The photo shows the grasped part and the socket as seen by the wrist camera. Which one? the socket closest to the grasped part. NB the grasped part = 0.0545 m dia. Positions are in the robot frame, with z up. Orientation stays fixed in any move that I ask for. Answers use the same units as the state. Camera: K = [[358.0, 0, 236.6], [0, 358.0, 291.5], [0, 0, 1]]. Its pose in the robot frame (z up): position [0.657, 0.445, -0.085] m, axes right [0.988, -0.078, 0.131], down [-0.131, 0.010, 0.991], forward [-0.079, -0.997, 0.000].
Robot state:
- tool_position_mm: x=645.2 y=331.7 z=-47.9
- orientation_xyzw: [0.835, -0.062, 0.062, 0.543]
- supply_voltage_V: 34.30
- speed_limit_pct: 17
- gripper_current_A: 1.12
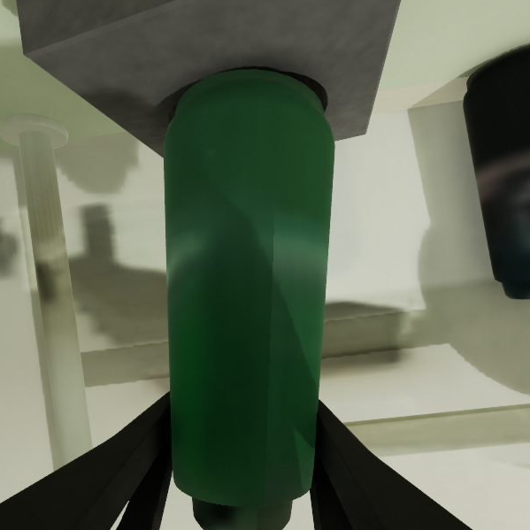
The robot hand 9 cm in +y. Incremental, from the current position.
x=0.0 y=90.0 z=0.0
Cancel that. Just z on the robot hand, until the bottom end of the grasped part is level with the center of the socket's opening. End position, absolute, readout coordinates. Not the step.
x=645.2 y=331.7 z=-53.3
